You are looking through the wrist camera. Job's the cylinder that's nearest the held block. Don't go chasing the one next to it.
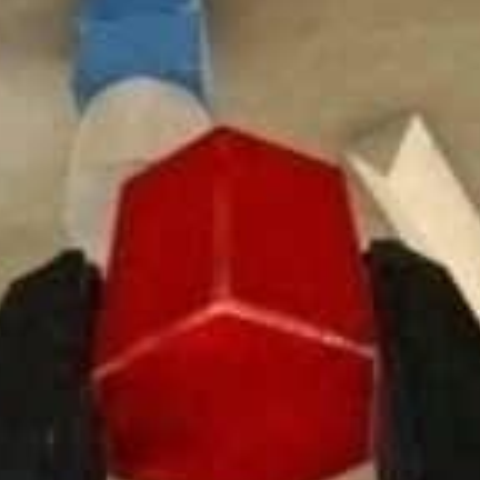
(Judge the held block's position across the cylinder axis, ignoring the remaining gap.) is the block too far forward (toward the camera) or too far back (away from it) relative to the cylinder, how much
too far forward, 12.5 mm

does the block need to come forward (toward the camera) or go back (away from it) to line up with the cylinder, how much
back, 12.5 mm

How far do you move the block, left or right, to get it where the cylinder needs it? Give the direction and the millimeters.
18.3 mm left

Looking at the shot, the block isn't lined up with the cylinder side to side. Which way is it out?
Right

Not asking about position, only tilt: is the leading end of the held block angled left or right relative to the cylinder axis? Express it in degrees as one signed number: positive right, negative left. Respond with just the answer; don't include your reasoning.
1

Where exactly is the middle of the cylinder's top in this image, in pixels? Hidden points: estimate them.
[136, 219]

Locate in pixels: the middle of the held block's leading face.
[235, 223]

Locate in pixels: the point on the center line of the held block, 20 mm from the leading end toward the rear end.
[236, 308]

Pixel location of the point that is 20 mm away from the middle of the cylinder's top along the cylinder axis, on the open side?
[125, 298]

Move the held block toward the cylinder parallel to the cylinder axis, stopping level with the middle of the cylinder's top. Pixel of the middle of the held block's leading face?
[234, 173]
